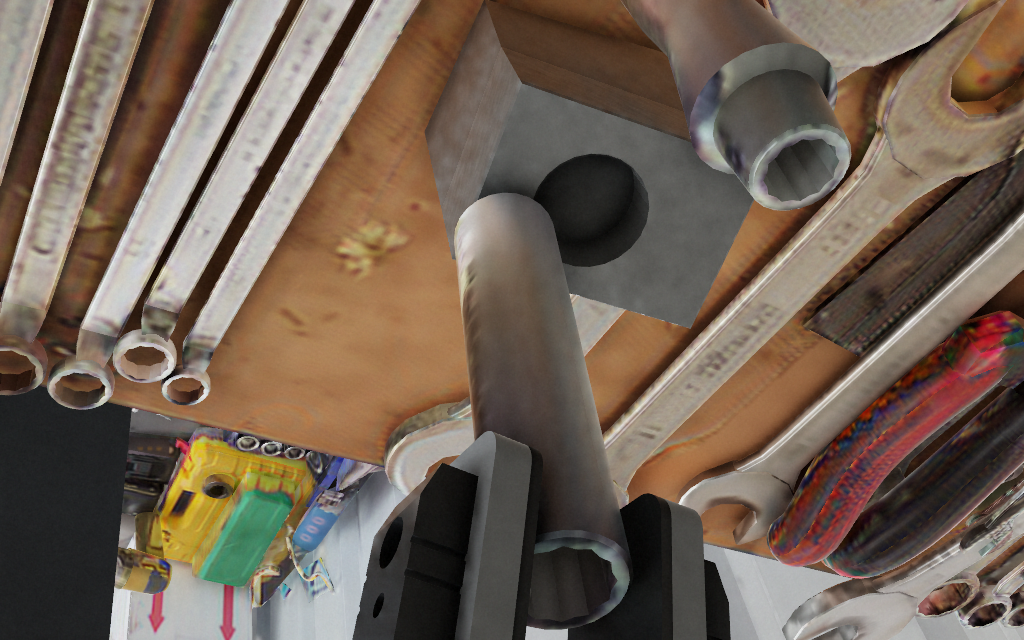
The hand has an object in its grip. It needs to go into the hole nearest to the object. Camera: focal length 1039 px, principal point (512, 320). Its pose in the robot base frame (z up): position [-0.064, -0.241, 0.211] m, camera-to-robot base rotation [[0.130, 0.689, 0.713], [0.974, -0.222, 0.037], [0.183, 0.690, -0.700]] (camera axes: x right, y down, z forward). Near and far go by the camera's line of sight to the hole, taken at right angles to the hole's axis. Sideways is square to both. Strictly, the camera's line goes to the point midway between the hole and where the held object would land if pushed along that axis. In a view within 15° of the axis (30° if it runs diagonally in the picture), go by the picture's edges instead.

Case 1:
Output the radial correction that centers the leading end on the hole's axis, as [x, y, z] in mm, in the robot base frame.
[-0.7, 17.6, -0.2]
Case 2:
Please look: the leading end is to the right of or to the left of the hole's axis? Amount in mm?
17.3 mm left
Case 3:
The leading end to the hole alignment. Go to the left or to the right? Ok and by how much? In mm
17.3 mm right
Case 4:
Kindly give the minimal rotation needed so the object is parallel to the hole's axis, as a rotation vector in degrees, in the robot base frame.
[-4, -7, -1]
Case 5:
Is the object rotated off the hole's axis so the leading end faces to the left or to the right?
Right
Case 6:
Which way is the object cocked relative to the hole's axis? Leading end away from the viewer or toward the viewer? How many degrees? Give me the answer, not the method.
6° toward
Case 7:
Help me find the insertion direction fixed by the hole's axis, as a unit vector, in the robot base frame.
[0.30, 0.00, -0.96]
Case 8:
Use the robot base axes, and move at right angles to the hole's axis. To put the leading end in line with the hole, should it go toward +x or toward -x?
-x
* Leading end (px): (504, 237)
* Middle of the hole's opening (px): (590, 211)
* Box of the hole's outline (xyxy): [530, 153, 649, 266]
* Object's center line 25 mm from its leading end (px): (516, 309)
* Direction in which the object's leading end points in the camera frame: [-0.09, -0.56, 0.82]
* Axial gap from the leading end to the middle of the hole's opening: 1.5 mm
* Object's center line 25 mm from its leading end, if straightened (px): (523, 293)
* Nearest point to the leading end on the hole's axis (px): (591, 214)
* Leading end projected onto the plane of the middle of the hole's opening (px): (503, 234)
